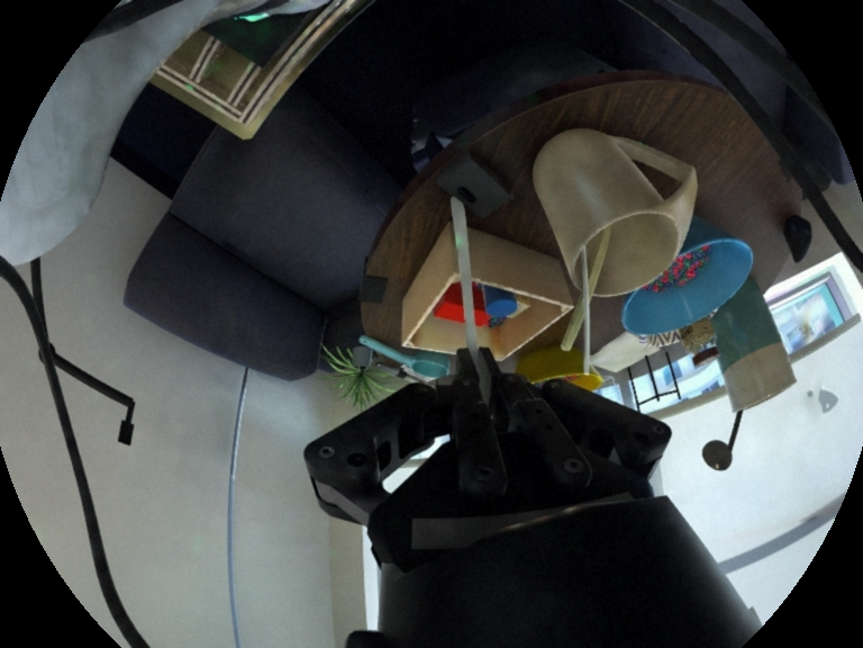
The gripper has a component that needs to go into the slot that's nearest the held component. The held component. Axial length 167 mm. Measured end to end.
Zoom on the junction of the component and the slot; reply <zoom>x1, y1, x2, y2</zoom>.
<zoom>400, 150, 520, 270</zoom>
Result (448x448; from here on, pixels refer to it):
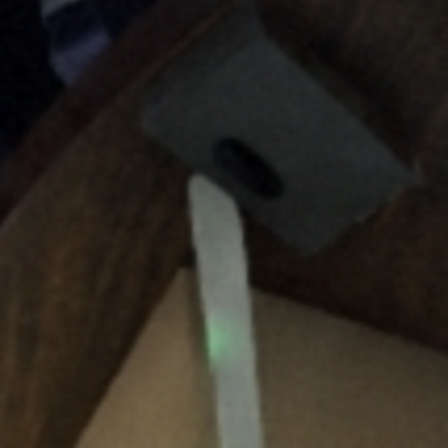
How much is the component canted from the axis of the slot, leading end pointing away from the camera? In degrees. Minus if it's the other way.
-4
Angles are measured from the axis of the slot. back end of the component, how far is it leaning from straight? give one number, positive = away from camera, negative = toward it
+4°
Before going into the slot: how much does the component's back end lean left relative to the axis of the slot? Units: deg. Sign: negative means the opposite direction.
1
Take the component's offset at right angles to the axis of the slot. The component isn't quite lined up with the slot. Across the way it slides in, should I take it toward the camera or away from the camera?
toward
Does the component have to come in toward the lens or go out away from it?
in
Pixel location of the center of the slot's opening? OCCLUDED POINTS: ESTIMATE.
(248, 169)
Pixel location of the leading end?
(213, 190)
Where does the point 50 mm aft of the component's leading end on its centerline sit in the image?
(233, 370)
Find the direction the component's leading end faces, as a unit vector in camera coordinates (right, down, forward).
[-0.02, -0.89, 0.45]
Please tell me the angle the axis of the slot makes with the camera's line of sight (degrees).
36°
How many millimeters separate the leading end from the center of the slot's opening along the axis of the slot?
1.4 mm
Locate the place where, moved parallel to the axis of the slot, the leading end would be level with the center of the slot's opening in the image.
(212, 186)
